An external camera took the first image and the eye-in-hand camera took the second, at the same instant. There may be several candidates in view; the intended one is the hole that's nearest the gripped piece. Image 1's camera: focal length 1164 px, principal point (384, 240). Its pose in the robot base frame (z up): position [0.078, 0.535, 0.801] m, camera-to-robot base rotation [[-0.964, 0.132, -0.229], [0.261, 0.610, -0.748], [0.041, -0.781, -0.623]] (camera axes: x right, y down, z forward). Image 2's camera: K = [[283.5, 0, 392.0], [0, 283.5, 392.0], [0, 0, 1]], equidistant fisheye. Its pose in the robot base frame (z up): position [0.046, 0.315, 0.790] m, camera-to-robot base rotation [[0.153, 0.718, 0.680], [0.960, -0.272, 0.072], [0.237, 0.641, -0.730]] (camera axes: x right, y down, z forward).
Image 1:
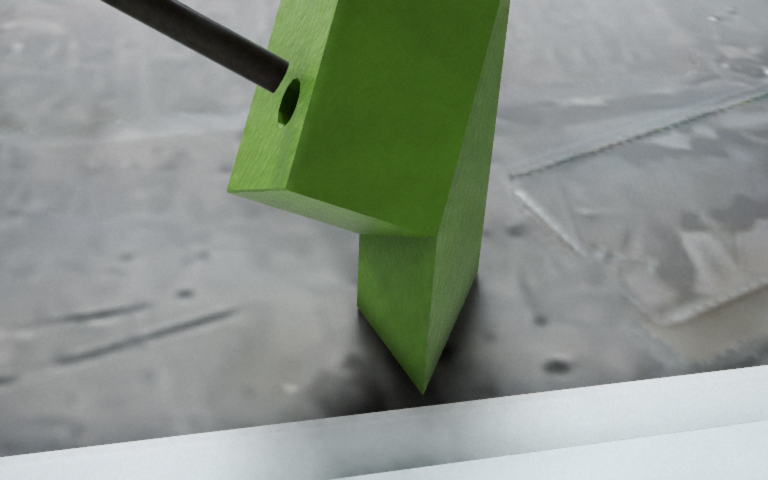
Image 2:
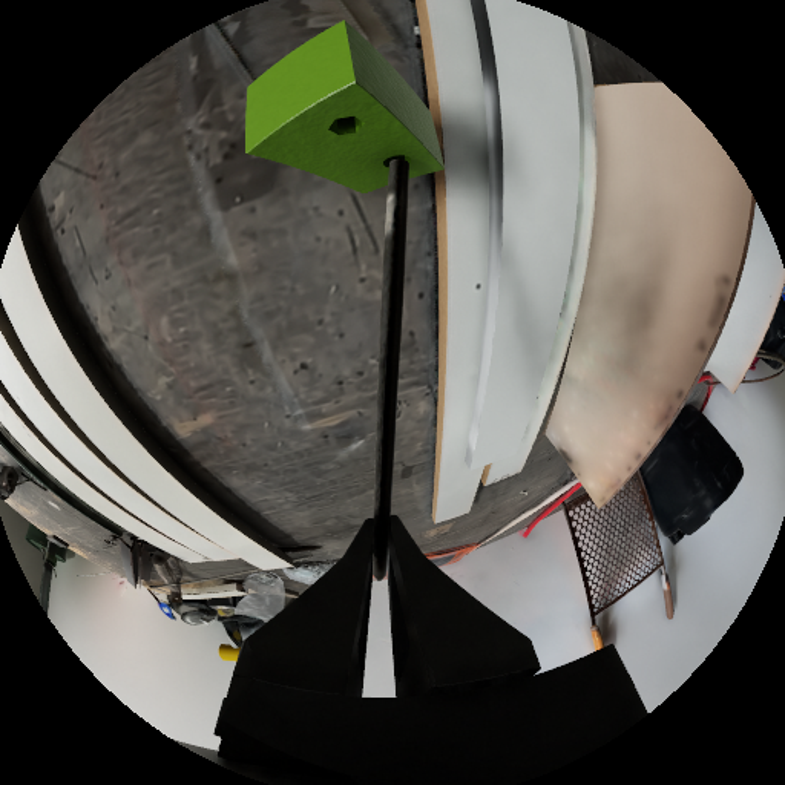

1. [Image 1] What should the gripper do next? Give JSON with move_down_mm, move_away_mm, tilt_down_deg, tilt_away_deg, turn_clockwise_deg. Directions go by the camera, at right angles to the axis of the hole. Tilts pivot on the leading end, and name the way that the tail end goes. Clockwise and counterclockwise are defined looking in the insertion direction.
{"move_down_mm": 4.1, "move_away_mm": 1.3, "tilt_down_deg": 9, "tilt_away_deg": -9, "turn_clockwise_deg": 0}
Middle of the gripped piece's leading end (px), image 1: (280, 77)
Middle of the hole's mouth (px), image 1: (288, 103)
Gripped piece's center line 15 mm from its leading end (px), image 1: (210, 39)
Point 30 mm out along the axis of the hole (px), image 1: (140, 50)
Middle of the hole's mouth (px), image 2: (397, 161)
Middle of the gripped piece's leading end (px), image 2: (399, 164)
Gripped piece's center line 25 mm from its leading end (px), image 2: (395, 224)
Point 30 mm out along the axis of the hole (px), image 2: (410, 234)
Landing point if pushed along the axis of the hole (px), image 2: (397, 156)
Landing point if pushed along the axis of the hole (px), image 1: (297, 83)

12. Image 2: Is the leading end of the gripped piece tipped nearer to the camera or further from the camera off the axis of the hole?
Further

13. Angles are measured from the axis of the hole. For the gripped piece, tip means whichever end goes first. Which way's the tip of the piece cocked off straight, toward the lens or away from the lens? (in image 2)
Away
